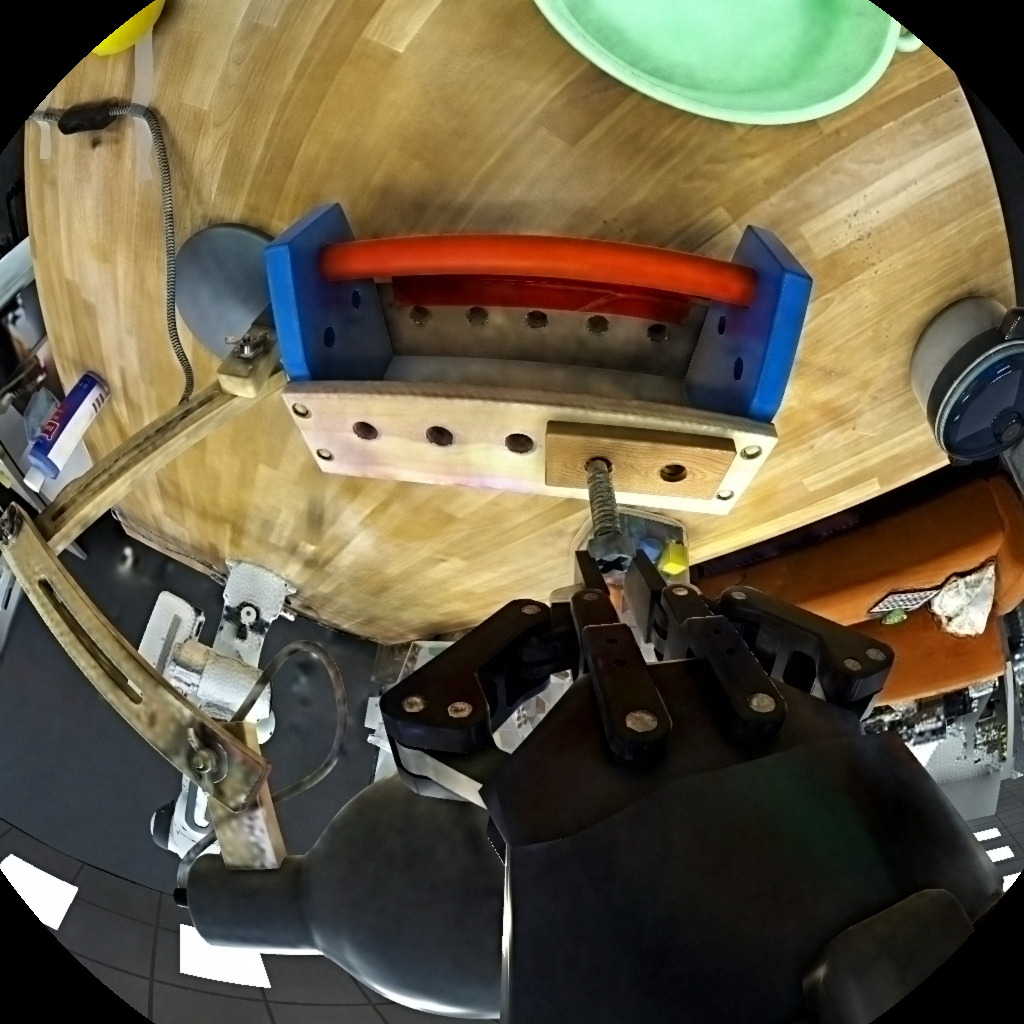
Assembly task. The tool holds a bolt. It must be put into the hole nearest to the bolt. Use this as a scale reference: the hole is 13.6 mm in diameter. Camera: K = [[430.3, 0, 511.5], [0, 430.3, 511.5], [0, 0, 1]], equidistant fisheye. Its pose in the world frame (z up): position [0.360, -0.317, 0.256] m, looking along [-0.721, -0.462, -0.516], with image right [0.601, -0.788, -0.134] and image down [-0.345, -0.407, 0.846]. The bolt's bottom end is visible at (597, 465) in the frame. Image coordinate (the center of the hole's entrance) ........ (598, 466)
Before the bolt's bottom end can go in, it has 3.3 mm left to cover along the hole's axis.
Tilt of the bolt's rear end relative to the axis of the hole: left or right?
right
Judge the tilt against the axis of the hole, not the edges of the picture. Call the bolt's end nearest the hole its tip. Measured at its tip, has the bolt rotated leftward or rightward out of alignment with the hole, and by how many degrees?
Leftward, 8°
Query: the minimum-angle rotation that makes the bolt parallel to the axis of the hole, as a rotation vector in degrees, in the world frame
[-4, -7, 0]
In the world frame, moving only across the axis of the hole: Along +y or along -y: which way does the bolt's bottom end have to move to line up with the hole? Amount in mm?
-y, 4.3 mm
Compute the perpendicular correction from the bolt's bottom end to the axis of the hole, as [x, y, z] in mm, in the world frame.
[-3.2, -4.3, 0.0]
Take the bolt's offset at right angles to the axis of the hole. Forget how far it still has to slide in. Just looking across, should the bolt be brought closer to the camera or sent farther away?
farther away
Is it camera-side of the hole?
Yes.
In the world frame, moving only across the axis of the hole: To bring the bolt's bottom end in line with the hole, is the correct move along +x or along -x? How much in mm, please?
-x, 3.2 mm
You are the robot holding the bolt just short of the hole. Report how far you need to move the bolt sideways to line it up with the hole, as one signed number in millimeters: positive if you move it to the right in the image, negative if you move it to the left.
+0.7 mm
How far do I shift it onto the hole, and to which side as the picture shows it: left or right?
0.7 mm to the right
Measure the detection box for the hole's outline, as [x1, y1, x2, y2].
[584, 457, 612, 475]
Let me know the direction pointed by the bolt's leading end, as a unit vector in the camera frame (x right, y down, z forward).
[0.00, -0.82, 0.57]
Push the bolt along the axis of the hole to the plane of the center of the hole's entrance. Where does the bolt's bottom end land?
(597, 459)
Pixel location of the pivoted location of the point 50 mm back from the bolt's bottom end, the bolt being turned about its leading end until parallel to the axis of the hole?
(593, 565)
